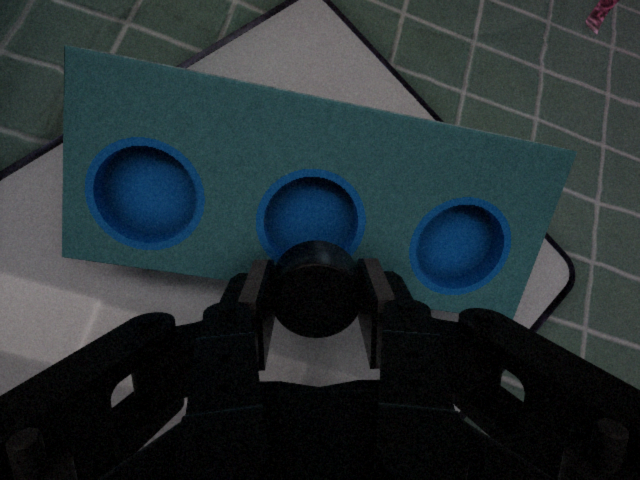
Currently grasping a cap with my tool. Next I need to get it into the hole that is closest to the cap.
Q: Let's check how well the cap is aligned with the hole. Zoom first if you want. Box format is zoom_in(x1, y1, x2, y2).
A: zoom_in(150, 140, 490, 480)
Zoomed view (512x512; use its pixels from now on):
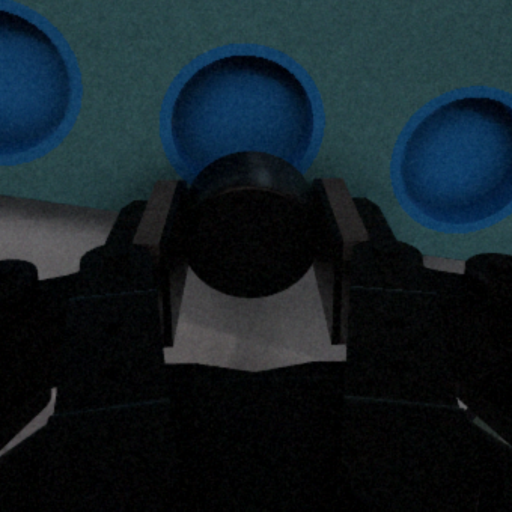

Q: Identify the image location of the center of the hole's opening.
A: [242, 125]

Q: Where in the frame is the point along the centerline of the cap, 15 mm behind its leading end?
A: [250, 242]

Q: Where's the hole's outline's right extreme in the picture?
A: [312, 111]

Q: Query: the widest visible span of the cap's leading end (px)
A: 127 px

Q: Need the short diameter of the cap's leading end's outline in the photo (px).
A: 111 px

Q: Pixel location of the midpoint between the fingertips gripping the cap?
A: [250, 228]

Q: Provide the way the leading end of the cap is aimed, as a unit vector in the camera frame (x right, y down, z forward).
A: [-0.03, -0.42, 0.91]

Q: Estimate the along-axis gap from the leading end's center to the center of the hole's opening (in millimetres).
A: 4 mm

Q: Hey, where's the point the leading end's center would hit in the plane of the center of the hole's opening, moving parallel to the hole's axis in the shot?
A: [248, 201]

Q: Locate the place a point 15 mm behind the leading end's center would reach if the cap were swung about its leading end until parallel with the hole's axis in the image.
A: [254, 236]

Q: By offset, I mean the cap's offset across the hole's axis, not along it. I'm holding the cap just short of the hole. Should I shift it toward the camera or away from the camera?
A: I should shift it toward the camera.

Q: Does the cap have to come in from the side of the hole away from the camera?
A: Yes

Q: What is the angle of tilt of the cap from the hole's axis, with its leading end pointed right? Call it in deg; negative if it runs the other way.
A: +4.2

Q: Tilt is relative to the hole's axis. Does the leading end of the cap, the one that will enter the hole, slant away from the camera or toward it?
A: toward
